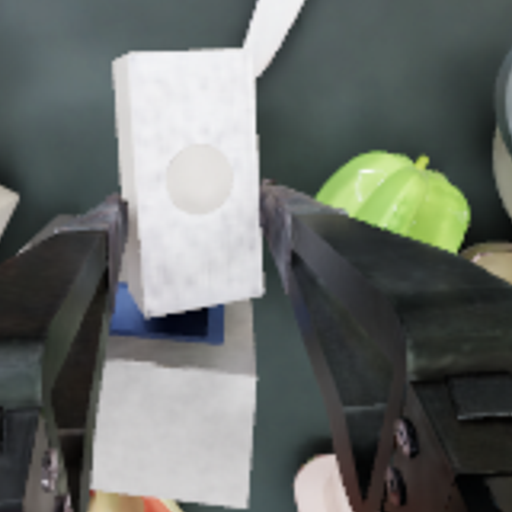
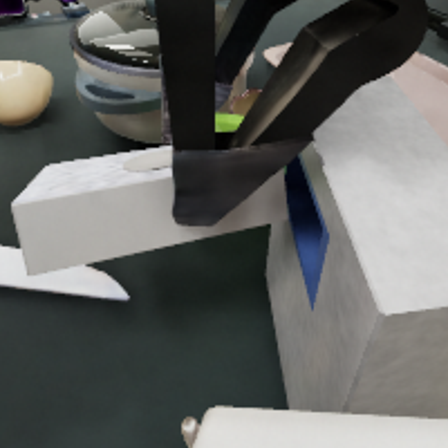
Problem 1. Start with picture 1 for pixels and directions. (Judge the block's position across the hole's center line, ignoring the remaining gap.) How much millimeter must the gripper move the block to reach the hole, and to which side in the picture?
16.4 mm to the left

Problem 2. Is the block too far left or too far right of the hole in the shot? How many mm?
Right, 16.4 mm

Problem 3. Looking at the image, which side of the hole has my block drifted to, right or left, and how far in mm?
Right, 16.4 mm

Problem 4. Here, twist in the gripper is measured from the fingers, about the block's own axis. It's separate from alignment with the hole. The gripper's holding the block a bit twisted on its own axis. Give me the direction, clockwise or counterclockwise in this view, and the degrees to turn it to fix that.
Clockwise, 17.1°

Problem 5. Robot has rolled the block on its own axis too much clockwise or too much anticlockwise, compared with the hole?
anticlockwise

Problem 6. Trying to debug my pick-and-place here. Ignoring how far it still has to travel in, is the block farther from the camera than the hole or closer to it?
Closer

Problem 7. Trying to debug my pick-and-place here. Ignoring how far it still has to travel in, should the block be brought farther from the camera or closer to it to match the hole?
Farther

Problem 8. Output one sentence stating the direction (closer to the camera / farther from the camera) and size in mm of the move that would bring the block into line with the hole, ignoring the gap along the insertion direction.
Move it 2.1 mm farther from the camera.

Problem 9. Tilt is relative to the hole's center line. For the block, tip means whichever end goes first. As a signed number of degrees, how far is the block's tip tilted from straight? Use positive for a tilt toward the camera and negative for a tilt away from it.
+5.0°

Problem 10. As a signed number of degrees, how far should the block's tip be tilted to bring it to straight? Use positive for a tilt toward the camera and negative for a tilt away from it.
-5.0°

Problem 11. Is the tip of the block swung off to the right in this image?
Yes.

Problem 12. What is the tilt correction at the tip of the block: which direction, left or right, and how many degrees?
Left, 5.7°
